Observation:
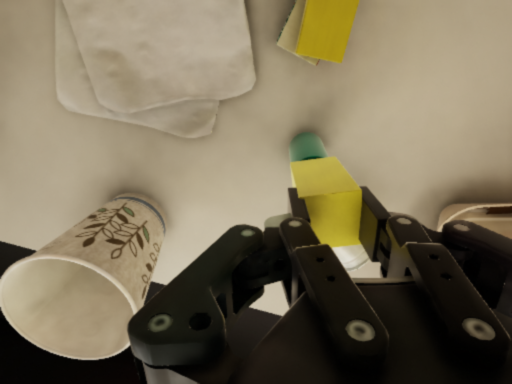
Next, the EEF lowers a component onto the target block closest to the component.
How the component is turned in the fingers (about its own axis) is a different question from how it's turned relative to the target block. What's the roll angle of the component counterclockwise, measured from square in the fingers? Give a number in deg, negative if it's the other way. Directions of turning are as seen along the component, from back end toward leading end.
7
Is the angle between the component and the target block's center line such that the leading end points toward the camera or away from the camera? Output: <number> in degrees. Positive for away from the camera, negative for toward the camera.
4
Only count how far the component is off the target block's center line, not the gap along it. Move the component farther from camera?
No
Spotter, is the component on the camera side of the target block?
No
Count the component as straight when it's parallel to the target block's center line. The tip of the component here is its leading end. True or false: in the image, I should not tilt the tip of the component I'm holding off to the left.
True
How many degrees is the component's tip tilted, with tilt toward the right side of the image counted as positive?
-3°
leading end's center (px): (314, 180)
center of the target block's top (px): (313, 176)
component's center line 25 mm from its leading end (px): (320, 194)
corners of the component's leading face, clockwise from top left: (289, 162), (335, 155), (338, 198), (294, 203)
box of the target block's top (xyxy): [291, 156, 335, 195]
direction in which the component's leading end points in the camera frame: [0.03, -0.36, 0.93]
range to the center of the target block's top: 21.6 cm
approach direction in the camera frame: [0.05, -0.43, 0.90]
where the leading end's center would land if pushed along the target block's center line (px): (313, 178)
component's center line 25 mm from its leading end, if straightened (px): (319, 197)
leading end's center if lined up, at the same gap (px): (313, 178)
